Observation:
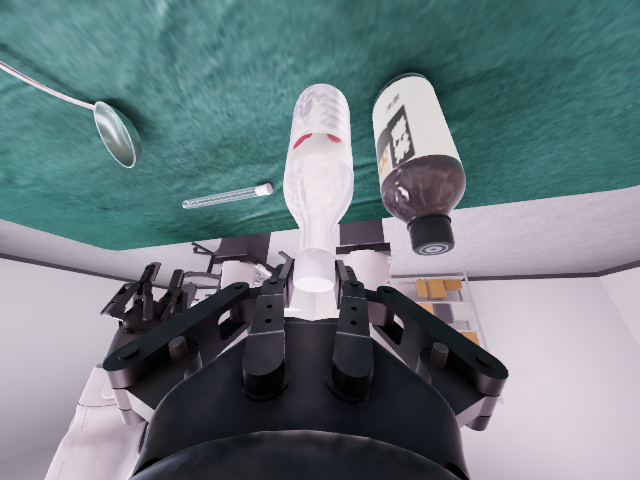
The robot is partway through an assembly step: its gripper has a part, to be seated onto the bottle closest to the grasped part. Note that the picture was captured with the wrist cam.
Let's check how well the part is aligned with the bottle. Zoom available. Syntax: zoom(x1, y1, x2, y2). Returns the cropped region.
zoom(270, 210, 370, 310)
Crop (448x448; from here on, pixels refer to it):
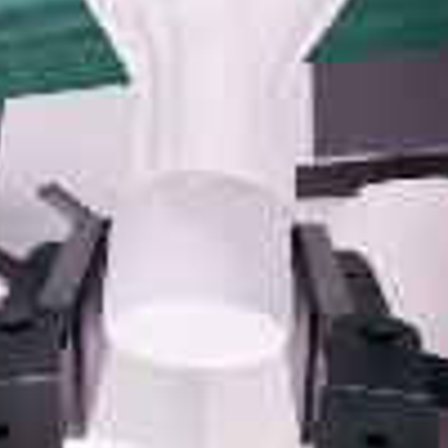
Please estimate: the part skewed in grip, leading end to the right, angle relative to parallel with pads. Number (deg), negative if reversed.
0
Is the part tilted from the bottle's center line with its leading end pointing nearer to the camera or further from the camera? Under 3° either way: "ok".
further
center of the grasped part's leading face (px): [201, 220]
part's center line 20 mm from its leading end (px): [197, 326]
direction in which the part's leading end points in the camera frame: [0.02, -0.82, 0.57]
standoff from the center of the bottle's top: 5.3 mm
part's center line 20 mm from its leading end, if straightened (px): [196, 332]
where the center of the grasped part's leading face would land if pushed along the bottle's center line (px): [203, 193]
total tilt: 10°
